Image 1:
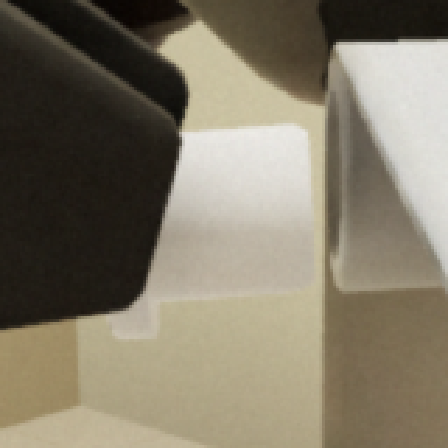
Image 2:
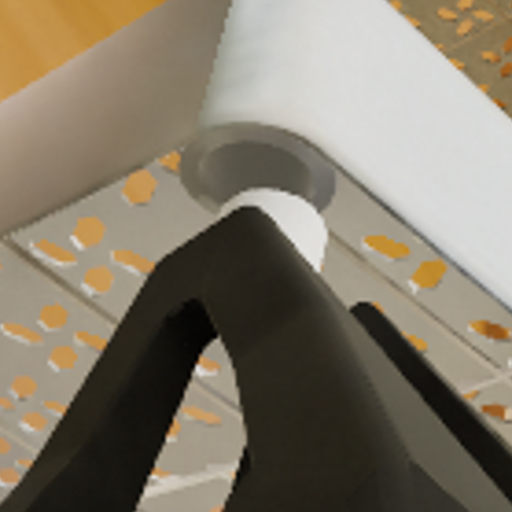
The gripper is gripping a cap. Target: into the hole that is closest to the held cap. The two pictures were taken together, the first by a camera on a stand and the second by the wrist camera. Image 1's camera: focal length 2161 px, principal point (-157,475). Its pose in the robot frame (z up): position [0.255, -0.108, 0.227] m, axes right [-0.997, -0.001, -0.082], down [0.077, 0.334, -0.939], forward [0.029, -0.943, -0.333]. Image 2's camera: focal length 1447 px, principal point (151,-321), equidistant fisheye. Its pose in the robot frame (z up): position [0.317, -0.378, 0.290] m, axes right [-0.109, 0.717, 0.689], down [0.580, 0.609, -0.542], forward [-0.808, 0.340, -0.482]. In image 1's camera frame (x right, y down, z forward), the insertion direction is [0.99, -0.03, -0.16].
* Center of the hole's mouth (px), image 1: (335,175)
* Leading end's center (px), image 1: (311,207)
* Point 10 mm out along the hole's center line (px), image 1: (208,181)
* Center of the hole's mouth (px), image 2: (256,180)
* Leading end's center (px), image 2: (273,222)
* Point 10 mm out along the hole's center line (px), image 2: (242,246)
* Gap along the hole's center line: 2.2 mm
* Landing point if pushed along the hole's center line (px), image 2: (276,207)
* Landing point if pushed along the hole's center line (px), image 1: (340,206)
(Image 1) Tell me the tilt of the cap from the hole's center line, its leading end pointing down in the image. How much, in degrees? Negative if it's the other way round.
-1
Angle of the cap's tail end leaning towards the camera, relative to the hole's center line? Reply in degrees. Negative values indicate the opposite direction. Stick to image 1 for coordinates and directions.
-3
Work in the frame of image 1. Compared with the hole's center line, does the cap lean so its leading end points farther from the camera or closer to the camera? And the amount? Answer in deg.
3 degrees closer
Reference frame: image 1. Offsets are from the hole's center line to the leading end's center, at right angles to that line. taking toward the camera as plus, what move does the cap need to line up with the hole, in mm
-4.7 mm
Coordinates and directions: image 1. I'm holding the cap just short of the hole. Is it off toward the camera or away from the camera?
It's off toward the camera.
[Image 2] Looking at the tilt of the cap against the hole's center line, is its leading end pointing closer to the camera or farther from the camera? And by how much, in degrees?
0 degrees
